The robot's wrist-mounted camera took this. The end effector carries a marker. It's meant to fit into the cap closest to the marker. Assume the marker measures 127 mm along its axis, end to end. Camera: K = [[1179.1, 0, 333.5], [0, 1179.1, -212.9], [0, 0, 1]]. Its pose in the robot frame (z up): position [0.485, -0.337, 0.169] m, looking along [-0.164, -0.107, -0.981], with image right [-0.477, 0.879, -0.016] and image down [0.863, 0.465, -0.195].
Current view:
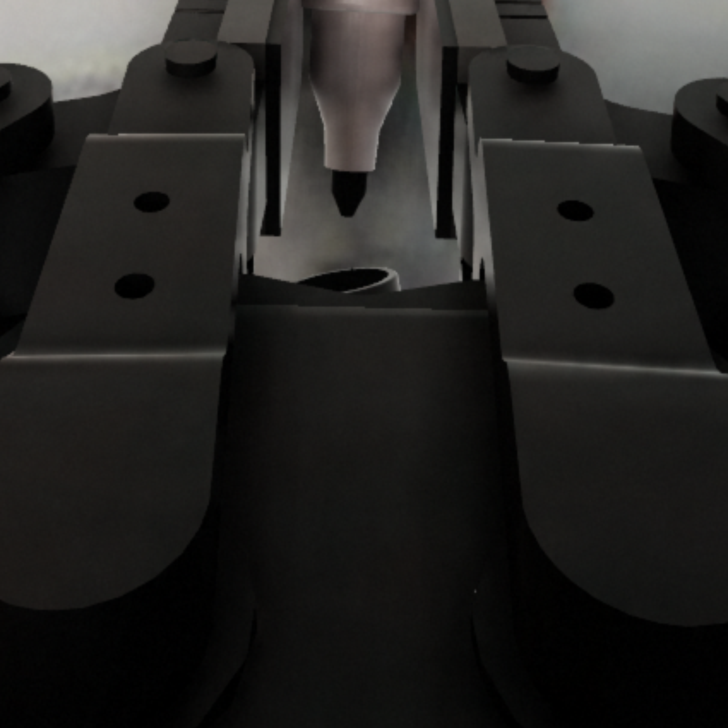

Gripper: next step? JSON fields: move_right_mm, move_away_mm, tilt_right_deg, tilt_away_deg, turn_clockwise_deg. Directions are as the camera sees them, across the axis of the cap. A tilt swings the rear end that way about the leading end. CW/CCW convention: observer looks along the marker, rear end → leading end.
{"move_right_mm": -2.3, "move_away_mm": 0.3, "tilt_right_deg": -12, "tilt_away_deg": 3, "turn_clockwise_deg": 0}
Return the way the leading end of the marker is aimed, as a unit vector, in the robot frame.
[0.91, 0.42, -0.04]
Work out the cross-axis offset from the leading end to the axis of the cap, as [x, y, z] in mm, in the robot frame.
[1.4, -1.8, -0.2]
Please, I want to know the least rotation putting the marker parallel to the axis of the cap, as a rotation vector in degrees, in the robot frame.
[1, -2, 12]
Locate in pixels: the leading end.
(347, 215)
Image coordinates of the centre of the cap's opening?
(338, 281)
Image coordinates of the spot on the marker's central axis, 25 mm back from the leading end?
(358, 18)
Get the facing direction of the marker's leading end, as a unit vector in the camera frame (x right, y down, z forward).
[-0.06, 0.99, -0.16]
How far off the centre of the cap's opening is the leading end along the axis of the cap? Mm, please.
7.8 mm
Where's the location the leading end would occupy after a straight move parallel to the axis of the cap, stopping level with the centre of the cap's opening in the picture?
(356, 279)
